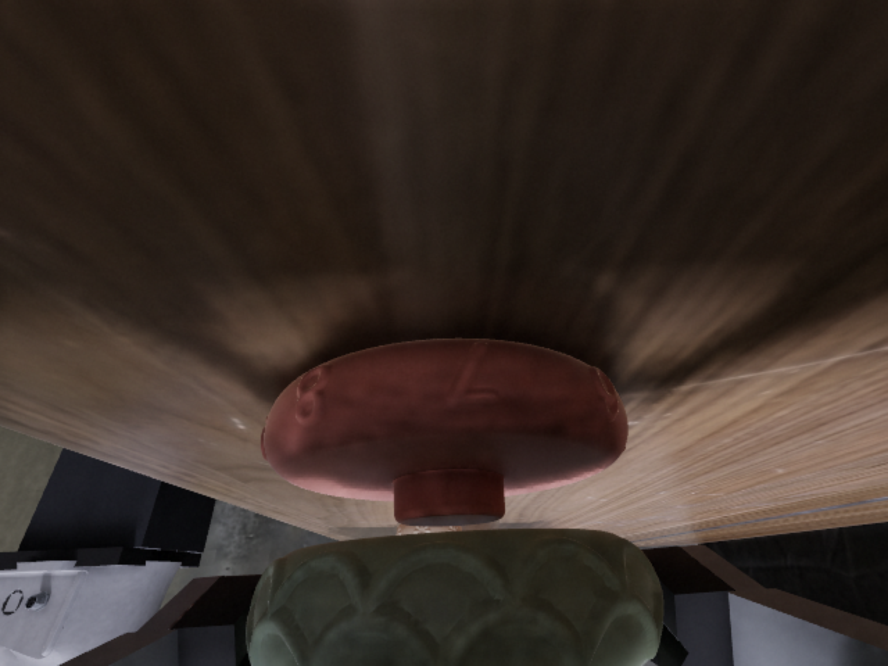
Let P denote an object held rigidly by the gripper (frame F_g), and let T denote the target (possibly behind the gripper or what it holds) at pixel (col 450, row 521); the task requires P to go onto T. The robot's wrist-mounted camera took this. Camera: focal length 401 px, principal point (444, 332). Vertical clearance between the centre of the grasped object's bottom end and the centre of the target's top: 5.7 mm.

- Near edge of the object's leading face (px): (452, 527)
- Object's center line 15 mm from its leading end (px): (458, 645)
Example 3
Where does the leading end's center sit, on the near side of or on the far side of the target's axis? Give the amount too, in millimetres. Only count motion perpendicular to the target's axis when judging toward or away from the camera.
Can't tell exactly from this view: somewhere between 25 mm to the near side and 13 mm to the near side. A closer look or another angle would help.
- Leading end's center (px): (452, 544)
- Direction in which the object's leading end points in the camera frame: [-0.05, -0.85, 0.52]
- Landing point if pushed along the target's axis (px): (451, 511)
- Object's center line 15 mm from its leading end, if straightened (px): (457, 645)
